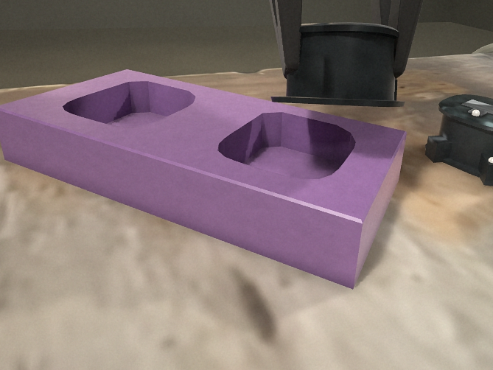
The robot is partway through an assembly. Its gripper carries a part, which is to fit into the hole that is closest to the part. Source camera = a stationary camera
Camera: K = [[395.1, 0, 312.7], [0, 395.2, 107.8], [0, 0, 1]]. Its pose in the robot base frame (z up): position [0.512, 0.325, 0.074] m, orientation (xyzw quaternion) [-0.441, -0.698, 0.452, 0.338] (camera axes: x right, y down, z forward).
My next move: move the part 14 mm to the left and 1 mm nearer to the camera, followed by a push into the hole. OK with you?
No. Tilt the part's rear end 3° to the right and 20° nearer to the camera, pivoting on its lower end. Then make that move, and push it straight in.
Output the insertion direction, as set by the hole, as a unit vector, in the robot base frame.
[0.00, 0.00, -1.00]
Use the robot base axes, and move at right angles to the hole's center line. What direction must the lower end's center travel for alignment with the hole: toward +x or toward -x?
+x
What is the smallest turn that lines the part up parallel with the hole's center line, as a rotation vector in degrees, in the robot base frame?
[-9, 17, 0]
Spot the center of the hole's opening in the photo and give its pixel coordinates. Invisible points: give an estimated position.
(291, 140)
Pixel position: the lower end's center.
(341, 104)
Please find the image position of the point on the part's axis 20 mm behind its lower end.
(344, 37)
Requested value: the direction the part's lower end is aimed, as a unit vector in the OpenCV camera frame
[-0.04, 1.00, 0.03]
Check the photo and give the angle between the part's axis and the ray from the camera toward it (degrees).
89°
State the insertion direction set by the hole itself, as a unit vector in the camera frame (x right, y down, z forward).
[-0.07, 0.93, 0.36]
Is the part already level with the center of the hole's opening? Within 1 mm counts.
no
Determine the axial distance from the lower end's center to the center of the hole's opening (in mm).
13 mm
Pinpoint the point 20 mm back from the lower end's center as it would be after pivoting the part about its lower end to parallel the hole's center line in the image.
(348, 37)
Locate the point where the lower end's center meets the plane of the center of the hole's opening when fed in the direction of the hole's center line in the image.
(337, 142)
